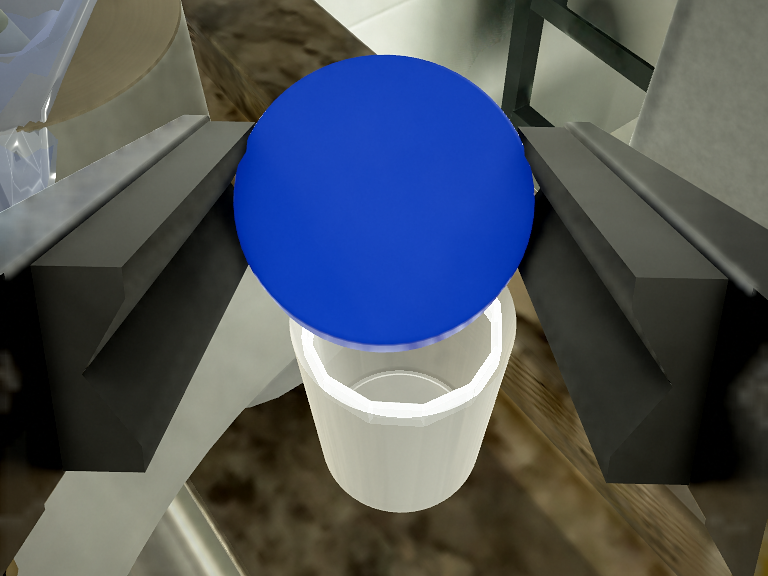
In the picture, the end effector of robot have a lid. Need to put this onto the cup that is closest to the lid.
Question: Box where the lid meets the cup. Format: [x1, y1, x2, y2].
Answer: [220, 0, 690, 470]
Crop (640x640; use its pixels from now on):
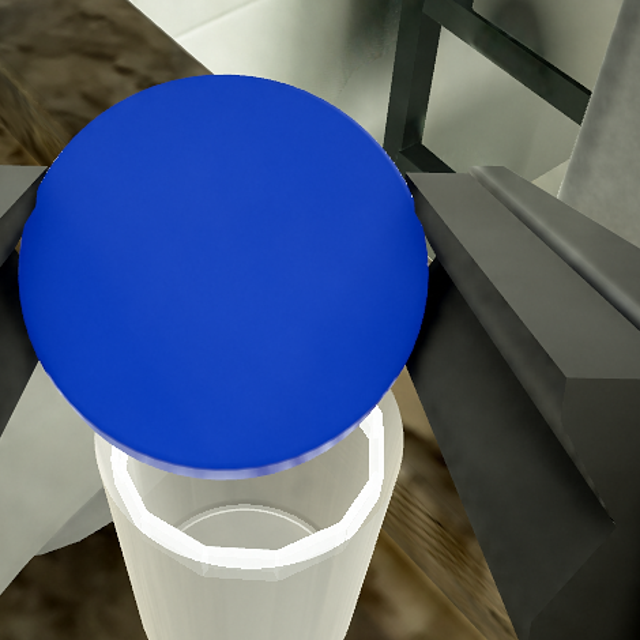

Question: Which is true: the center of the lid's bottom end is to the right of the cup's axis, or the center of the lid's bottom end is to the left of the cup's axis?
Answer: left

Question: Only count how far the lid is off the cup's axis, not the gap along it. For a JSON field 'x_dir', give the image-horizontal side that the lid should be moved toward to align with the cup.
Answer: right

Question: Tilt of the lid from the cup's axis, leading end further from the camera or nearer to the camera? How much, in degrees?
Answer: further, 26 degrees

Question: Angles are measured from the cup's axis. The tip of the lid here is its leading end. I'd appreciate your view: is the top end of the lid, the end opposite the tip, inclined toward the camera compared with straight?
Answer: Yes

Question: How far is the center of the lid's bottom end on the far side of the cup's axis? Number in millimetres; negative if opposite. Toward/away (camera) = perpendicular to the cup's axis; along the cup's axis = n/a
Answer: 0.1
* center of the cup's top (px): (248, 436)
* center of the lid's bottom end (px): (223, 289)
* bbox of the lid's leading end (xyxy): [32, 109, 414, 479]
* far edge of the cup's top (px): (248, 328)
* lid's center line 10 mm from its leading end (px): (223, 265)
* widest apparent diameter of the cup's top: 274 px
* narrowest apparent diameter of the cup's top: 228 px
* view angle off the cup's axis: 33 degrees
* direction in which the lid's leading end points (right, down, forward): [0.00, 0.17, 0.99]
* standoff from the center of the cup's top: 31.9 mm
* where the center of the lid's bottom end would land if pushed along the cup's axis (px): (225, 435)
